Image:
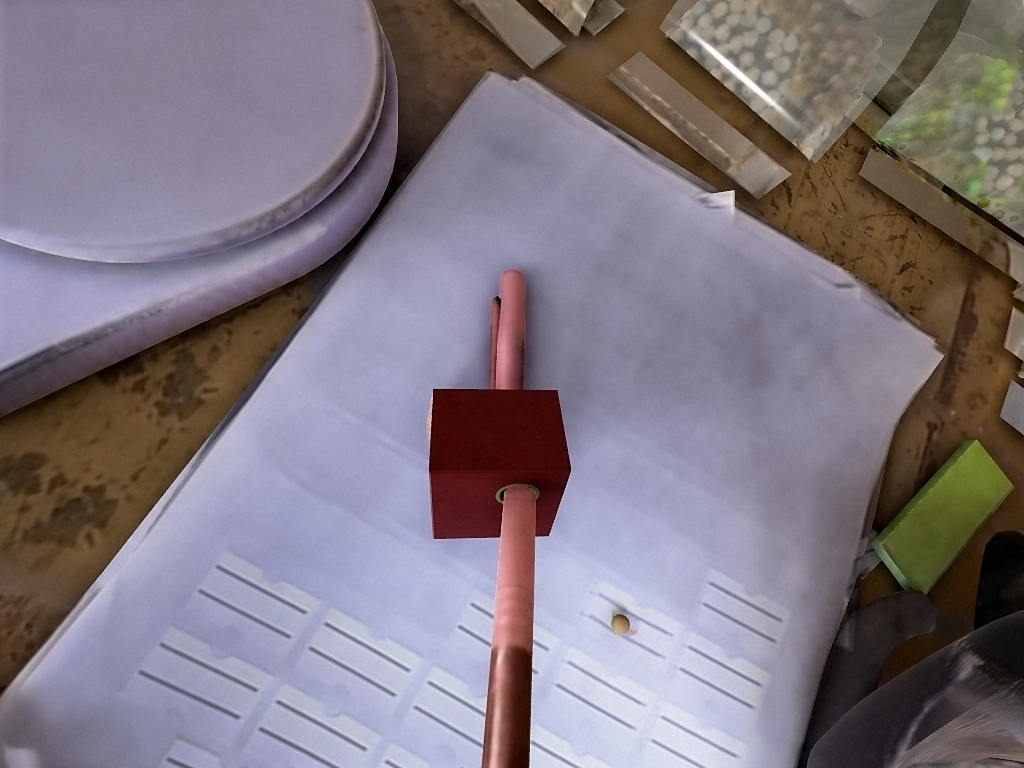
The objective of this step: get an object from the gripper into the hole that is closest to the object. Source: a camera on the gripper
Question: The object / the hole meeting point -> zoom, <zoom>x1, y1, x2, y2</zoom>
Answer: <zoom>430, 420, 610, 600</zoom>
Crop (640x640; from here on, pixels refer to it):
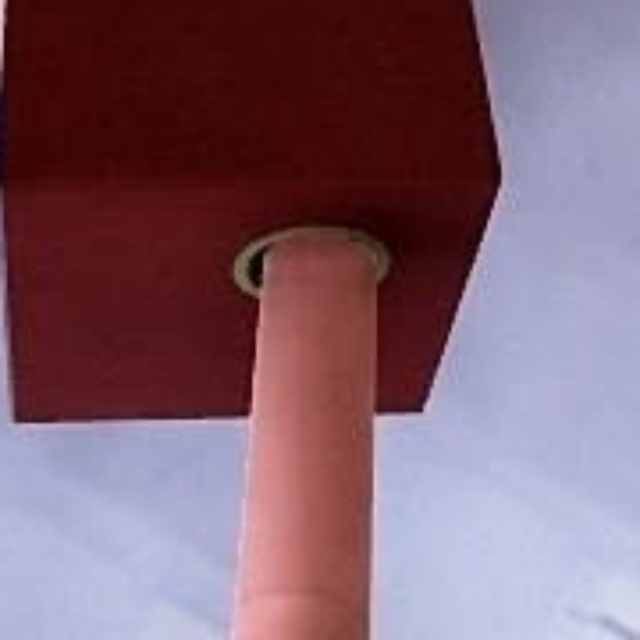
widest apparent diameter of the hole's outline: 129 px
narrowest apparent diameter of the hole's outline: 64 px
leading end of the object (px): x=320, y=249
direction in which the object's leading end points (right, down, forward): [0.06, -0.71, 0.71]
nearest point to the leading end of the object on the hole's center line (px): x=313, y=286
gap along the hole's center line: 1.3 mm

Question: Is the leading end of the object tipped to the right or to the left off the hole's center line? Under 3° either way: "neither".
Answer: right

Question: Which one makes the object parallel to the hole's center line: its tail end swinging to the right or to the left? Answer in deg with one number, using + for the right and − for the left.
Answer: 7
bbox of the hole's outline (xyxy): [246, 233, 375, 299]
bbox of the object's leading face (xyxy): [265, 218, 376, 279]

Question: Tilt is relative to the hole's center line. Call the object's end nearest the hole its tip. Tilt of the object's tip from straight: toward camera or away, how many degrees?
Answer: Away, 3°

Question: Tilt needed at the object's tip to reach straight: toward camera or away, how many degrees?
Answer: Toward, 3°
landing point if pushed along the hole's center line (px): x=319, y=230
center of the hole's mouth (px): x=311, y=267

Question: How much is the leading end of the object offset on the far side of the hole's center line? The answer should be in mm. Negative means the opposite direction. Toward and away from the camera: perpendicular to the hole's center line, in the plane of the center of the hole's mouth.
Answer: -4.4

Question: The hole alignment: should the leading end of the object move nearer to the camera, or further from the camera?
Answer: further
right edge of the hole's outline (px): x=377, y=261
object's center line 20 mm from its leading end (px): x=302, y=583
